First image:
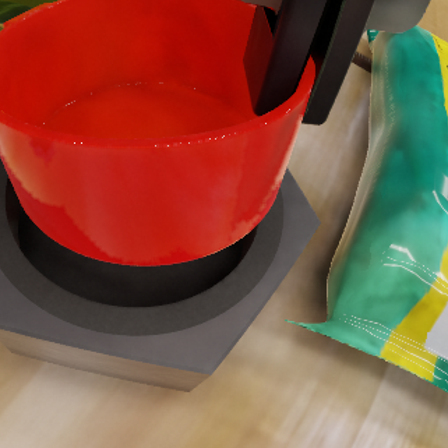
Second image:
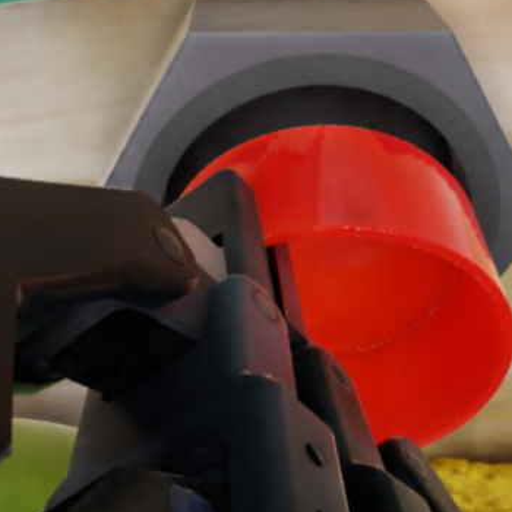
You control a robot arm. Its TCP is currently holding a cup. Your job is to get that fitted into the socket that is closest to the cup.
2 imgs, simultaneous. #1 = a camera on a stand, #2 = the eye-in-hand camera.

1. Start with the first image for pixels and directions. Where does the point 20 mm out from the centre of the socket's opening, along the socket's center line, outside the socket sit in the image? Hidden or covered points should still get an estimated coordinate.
[136, 137]
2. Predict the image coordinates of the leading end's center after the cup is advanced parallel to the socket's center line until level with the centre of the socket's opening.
[144, 188]
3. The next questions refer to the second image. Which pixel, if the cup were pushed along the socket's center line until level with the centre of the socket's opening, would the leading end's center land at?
[316, 220]
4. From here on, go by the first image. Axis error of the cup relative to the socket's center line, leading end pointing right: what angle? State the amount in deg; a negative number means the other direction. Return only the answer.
6
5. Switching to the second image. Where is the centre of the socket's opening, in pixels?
[318, 232]
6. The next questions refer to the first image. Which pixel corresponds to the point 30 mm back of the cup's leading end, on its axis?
[142, 58]
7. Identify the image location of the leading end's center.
[147, 156]
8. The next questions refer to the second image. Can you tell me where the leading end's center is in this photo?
[321, 252]
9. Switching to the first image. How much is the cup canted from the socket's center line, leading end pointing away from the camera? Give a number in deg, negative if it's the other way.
-7
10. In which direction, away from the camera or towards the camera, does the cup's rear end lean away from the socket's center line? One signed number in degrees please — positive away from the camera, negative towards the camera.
7
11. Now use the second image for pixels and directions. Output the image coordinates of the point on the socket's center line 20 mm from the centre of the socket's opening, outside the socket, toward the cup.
[325, 278]
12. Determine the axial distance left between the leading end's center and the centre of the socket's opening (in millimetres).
14.3 mm
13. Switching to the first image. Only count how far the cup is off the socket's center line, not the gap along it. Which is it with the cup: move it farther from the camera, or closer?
Move it farther from the camera, 1.6 mm.
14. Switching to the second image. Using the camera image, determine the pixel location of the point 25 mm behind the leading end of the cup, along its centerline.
[327, 332]
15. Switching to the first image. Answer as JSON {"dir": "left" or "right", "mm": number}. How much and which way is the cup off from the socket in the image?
{"dir": "right", "mm": 3.0}
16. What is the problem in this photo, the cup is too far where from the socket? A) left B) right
B
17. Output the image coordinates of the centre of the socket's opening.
[134, 183]
